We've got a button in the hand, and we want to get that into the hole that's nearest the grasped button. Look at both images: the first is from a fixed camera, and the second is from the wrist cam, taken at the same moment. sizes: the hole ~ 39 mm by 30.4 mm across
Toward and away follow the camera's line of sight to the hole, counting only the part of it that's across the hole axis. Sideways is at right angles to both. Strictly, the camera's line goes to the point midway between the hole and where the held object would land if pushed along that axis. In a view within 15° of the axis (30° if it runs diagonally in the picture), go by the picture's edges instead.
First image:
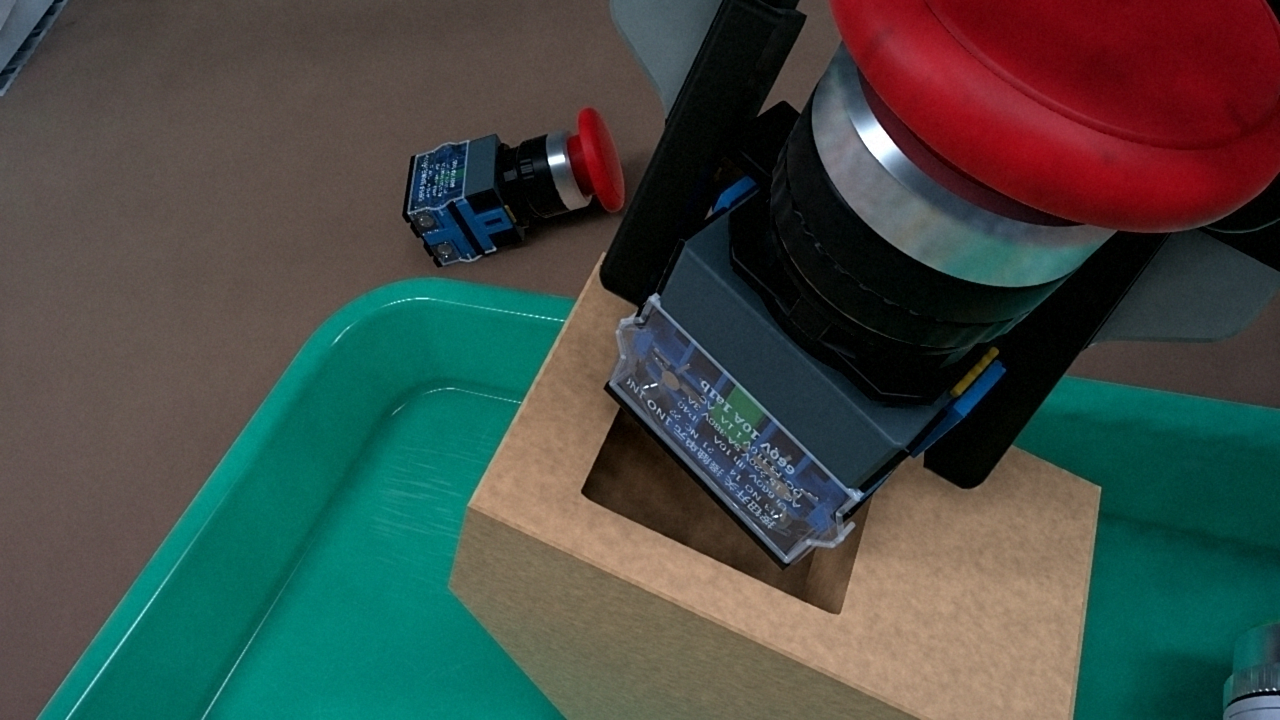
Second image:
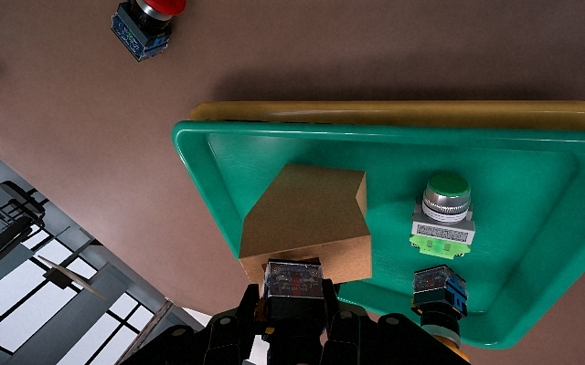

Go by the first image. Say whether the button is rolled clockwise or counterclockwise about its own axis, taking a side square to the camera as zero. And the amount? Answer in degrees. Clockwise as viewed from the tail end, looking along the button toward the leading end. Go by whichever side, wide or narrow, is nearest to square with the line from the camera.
8.2 deg clockwise
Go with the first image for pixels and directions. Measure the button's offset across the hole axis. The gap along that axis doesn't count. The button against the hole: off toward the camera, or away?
away
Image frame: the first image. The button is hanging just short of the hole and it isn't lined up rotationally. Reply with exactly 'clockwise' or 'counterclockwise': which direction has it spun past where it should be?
clockwise
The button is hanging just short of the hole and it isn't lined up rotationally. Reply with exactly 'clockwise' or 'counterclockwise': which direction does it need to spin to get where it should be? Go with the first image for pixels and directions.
counterclockwise
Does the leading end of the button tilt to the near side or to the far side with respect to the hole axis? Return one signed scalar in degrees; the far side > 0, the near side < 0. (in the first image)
0.0
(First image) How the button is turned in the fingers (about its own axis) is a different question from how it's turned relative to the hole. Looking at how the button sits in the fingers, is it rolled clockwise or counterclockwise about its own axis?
clockwise
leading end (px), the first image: (755, 418)
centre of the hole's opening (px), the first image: (742, 464)
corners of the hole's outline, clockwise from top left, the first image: (656, 327), (888, 436), (839, 618), (578, 495)
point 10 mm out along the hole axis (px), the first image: (766, 435)
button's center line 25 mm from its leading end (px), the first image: (824, 329)
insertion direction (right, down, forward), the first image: [-0.23, 0.48, 0.84]
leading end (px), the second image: (290, 273)
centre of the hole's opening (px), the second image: (293, 272)
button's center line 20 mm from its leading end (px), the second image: (292, 302)
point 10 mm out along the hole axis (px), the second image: (294, 285)
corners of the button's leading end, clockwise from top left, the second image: (268, 258), (320, 262), (310, 287), (262, 284)
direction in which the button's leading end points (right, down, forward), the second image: [-0.06, -0.58, 0.81]
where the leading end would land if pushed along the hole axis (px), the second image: (290, 268)
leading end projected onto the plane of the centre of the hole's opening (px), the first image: (746, 430)
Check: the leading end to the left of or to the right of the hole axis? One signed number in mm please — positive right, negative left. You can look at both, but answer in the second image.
-2.1
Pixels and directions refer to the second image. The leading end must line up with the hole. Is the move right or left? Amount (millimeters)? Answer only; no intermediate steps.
2.1 mm right
